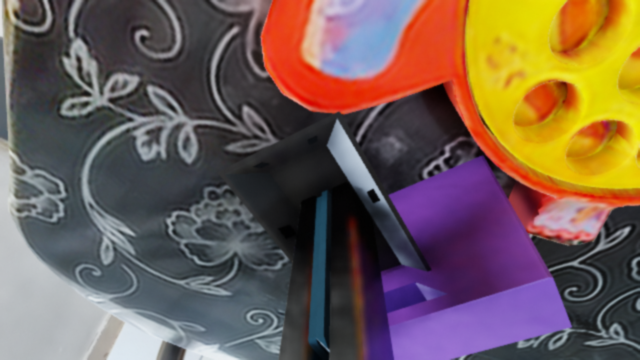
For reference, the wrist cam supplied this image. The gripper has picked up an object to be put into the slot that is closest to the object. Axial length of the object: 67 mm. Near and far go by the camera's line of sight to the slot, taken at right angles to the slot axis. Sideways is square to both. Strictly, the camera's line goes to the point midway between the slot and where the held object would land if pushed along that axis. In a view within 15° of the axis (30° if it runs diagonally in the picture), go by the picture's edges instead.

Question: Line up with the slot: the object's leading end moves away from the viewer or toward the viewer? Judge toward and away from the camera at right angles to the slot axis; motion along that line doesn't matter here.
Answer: Toward
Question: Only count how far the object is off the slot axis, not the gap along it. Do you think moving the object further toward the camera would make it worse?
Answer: No
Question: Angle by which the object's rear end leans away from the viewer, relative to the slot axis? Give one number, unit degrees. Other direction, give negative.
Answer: 1
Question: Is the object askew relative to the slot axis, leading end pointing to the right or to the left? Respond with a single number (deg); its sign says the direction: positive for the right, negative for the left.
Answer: -1
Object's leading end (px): (376, 279)
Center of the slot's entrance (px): (387, 302)
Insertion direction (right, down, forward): [0.51, 0.72, 0.48]
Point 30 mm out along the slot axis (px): (346, 247)
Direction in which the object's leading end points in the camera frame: [0.50, 0.73, 0.46]
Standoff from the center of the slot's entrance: 2.6 mm
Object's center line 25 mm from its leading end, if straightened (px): (343, 235)
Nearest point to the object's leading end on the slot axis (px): (384, 297)
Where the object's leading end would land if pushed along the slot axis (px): (379, 284)
